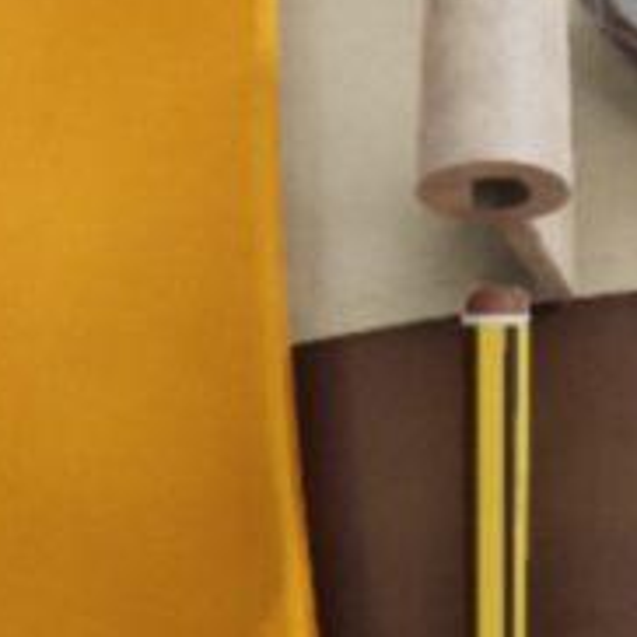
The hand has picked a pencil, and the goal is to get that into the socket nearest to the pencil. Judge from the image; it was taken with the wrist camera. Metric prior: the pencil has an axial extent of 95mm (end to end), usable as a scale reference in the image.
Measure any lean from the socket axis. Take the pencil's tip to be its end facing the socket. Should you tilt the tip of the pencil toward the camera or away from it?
away

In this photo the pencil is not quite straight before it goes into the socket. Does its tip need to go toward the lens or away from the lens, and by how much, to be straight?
Away from the lens, 19°

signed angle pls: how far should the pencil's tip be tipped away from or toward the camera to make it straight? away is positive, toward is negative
+19°

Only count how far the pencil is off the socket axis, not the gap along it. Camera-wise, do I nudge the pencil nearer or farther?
nearer

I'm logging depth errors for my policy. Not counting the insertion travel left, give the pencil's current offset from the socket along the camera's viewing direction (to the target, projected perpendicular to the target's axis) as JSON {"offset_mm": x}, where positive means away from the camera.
{"offset_mm": 5.0}
